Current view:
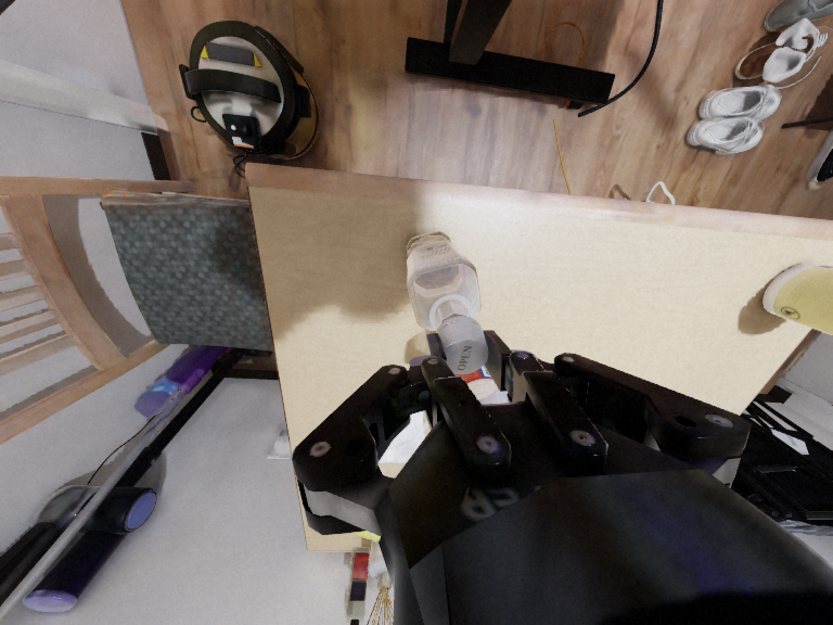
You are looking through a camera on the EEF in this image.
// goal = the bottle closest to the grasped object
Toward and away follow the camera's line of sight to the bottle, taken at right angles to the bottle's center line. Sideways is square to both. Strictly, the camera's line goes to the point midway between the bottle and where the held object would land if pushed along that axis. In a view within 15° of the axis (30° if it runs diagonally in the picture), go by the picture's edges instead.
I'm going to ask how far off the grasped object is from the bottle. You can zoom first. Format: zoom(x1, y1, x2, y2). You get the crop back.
zoom(400, 270, 510, 380)
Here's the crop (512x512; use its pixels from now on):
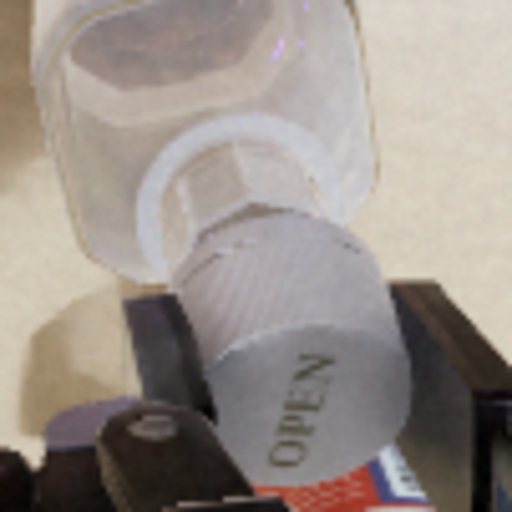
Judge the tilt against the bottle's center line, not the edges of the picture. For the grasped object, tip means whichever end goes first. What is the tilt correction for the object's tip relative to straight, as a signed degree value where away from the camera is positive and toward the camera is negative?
+10°
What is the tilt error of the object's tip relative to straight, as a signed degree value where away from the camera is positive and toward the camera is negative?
-10°
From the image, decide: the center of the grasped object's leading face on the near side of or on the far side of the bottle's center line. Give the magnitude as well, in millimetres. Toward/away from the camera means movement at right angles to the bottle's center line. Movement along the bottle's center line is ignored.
2.7 mm to the far side
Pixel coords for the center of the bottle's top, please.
(261, 273)
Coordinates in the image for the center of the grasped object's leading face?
(272, 302)
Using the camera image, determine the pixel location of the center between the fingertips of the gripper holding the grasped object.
(278, 355)
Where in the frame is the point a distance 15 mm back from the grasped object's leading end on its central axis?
(292, 377)
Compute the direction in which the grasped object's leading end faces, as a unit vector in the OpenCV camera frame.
[-0.05, -0.59, 0.81]
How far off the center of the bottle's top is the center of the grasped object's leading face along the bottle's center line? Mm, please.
4.0 mm
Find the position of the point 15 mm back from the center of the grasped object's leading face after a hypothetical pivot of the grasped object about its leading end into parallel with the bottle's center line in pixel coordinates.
(293, 361)
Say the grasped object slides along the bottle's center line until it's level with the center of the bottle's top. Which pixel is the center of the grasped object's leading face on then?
(267, 288)
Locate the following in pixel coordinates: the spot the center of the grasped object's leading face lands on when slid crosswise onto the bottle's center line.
(266, 287)
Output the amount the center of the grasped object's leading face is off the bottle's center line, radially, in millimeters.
2.7
